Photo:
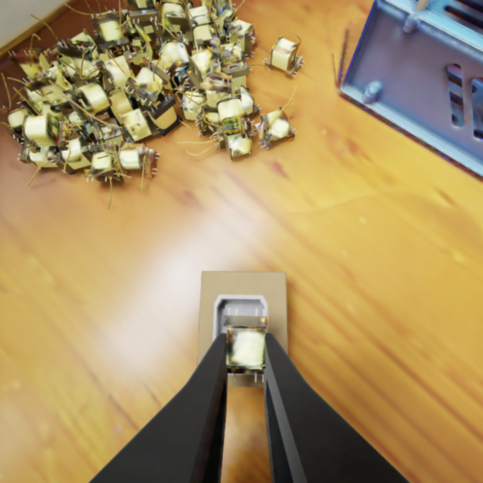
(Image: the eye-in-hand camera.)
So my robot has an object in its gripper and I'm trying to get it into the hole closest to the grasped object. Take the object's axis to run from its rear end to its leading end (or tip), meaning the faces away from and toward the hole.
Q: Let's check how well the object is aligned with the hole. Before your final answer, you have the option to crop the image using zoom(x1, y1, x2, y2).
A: zoom(190, 250, 360, 420)
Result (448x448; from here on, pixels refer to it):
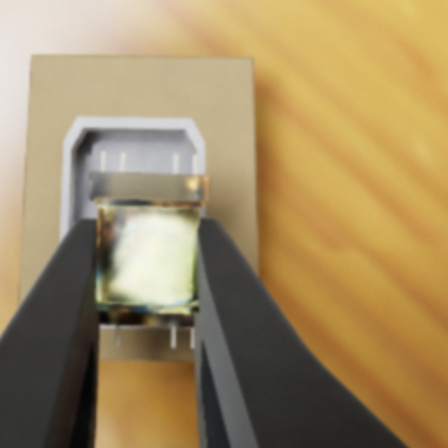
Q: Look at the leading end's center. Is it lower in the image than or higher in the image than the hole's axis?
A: Lower
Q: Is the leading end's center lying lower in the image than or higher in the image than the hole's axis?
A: Lower
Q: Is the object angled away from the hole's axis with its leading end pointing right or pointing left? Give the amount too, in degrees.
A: 0°
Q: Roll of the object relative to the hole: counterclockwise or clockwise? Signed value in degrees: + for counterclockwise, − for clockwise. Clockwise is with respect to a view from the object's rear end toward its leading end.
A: -1
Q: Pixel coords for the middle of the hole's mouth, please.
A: (132, 219)
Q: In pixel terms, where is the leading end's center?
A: (147, 245)
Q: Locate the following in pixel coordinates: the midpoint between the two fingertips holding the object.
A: (146, 253)
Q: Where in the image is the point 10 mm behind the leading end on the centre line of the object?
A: (147, 252)
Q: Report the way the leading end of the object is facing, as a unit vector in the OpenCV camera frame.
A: [0.01, 0.25, 0.97]
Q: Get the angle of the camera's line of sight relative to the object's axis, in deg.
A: 5°
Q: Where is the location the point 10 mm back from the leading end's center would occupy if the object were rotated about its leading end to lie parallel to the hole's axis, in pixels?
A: (147, 250)
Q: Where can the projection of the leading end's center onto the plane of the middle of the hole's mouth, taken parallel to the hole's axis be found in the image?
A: (148, 237)
